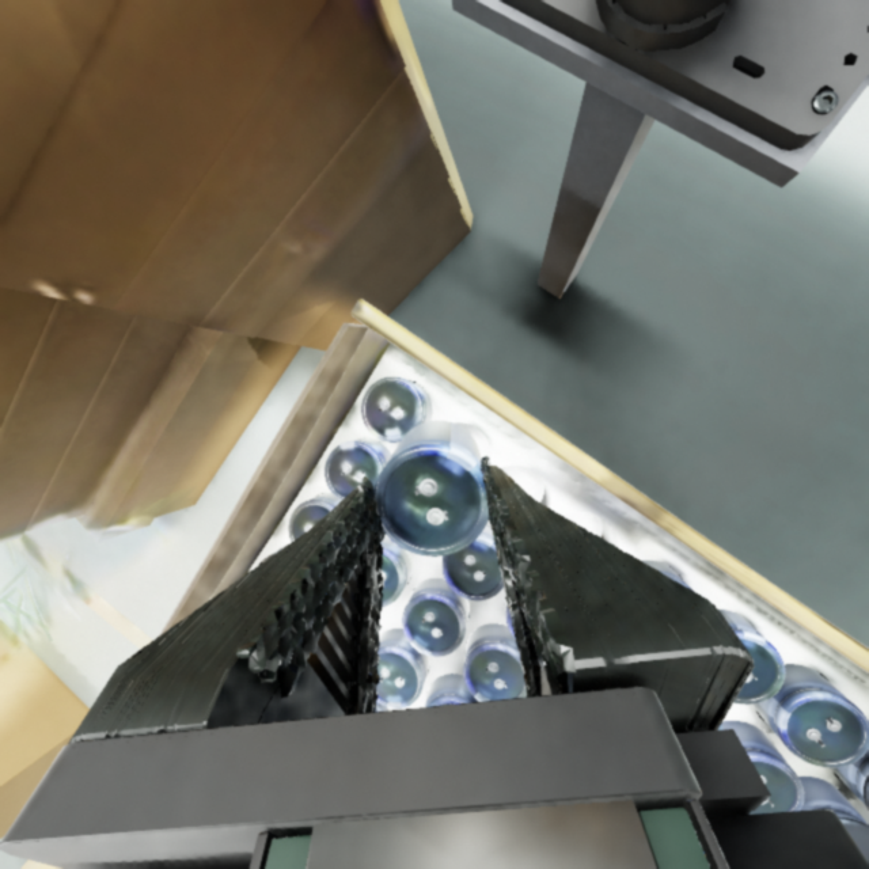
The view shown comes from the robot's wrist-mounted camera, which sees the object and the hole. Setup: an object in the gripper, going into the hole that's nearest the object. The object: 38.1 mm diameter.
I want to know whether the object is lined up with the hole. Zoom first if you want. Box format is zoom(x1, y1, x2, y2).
zoom(360, 360, 540, 540)
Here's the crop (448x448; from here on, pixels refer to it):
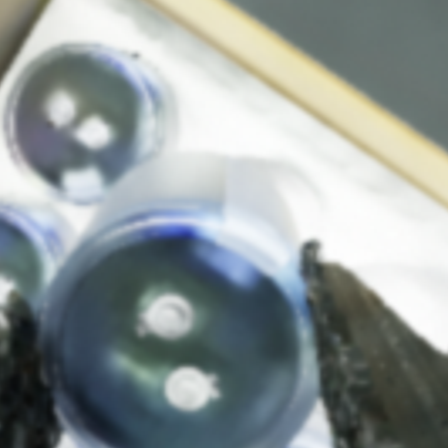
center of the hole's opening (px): (245, 235)
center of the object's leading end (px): (195, 252)
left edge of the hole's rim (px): (166, 233)
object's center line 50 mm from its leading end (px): (179, 356)
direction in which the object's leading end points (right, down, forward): [0.05, -0.19, 0.98]

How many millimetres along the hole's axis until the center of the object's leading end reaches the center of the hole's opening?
Can't tell exactly from nearly end-on: probably 57 to 80 mm. A look from the side would help.
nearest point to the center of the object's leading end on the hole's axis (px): (202, 270)
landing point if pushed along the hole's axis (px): (239, 221)

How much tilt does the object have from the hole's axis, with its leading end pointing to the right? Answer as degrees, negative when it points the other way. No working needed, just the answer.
-8

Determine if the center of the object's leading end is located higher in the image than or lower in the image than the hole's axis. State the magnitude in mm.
higher, 3.3 mm

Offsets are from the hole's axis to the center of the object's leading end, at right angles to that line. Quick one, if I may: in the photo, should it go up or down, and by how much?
Down, 3.3 mm

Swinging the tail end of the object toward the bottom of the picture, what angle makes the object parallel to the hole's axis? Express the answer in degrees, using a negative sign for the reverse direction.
-8

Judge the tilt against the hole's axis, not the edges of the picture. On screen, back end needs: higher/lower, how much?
Higher, 8°
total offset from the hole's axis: 3.6 mm
